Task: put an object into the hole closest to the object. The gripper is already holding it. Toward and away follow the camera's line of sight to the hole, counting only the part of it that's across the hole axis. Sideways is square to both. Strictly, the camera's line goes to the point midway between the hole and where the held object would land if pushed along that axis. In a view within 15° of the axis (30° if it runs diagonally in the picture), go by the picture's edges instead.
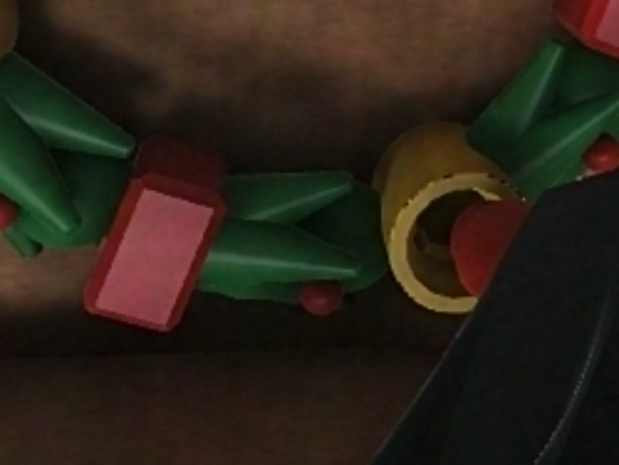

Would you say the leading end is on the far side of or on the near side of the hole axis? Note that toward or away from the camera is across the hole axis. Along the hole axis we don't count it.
near side
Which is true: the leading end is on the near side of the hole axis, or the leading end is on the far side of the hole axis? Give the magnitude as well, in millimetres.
1.4 mm to the near side
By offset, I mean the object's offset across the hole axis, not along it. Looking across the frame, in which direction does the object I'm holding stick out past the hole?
To the right.
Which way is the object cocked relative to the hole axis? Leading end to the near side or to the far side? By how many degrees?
5.6° to the far side
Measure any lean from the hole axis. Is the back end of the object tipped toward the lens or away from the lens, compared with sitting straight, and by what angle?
Toward the lens, 5.6°
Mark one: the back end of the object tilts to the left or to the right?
right
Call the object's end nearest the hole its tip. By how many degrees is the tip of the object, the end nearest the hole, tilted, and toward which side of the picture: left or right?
10.7° to the left
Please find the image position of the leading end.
[484, 236]
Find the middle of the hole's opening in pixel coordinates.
[463, 243]
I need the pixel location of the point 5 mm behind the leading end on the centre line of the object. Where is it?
[494, 243]
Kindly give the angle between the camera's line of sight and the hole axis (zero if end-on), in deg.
25.7
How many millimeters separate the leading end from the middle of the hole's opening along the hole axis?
3.7 mm
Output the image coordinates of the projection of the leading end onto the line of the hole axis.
[467, 253]
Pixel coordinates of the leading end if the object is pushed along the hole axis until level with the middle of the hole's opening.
[479, 226]
